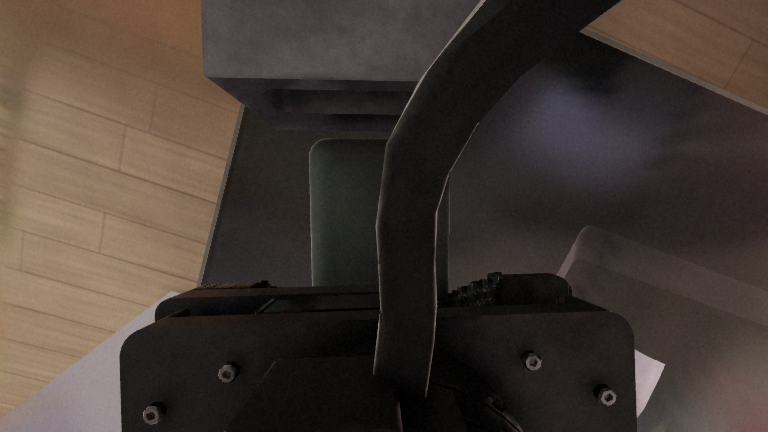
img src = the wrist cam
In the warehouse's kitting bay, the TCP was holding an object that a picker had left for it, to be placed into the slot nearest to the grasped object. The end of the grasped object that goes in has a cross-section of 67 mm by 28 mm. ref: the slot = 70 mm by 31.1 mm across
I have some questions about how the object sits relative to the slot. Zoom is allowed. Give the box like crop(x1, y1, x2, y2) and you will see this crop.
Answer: crop(220, 0, 570, 350)
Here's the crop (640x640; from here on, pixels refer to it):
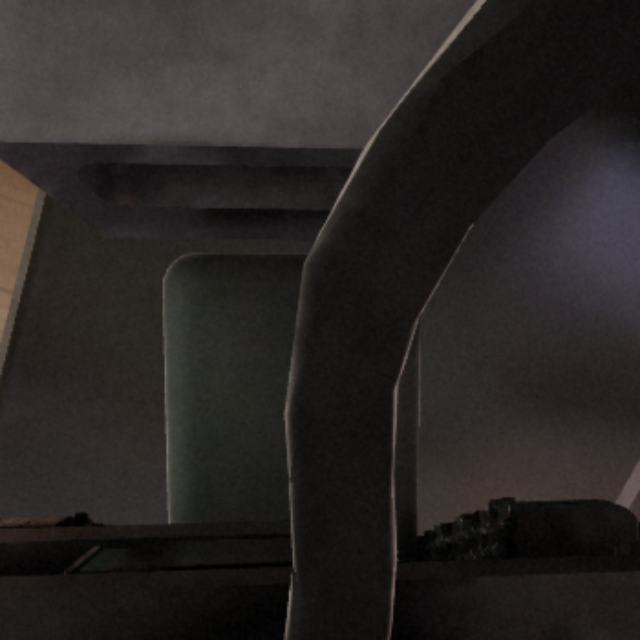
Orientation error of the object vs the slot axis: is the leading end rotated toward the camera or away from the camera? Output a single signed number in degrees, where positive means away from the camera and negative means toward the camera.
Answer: -1
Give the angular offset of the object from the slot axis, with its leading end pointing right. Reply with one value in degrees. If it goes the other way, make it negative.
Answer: 0
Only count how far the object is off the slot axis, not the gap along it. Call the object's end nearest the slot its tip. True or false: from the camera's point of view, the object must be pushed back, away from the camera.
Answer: False
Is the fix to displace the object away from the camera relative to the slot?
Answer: No
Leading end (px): [292, 256]
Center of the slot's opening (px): [237, 189]
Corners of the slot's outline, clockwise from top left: [60, 162], [397, 168], [372, 210], [108, 206]
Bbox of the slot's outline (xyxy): [60, 162, 397, 210]
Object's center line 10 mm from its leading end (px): [292, 294]
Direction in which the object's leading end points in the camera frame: [0.00, -1.00, -0.08]
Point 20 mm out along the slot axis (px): [237, 274]
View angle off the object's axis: 80°
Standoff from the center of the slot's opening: 12.5 mm
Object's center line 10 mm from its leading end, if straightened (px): [292, 294]
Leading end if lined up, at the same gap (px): [237, 242]
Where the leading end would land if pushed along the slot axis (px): [292, 209]
